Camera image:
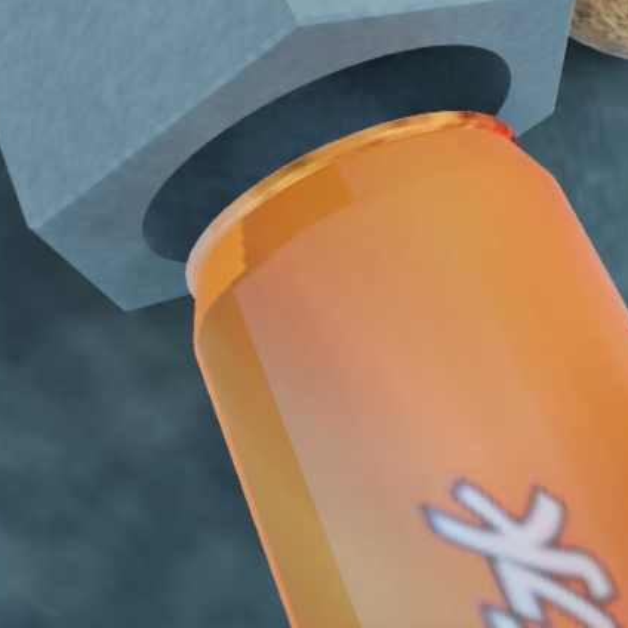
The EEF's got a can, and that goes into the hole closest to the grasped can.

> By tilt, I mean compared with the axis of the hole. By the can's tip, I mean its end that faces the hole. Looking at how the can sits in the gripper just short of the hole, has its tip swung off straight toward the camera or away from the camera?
Its tip has swung 4° away from the camera.
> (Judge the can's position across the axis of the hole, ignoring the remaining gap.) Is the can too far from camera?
Yes
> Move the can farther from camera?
No
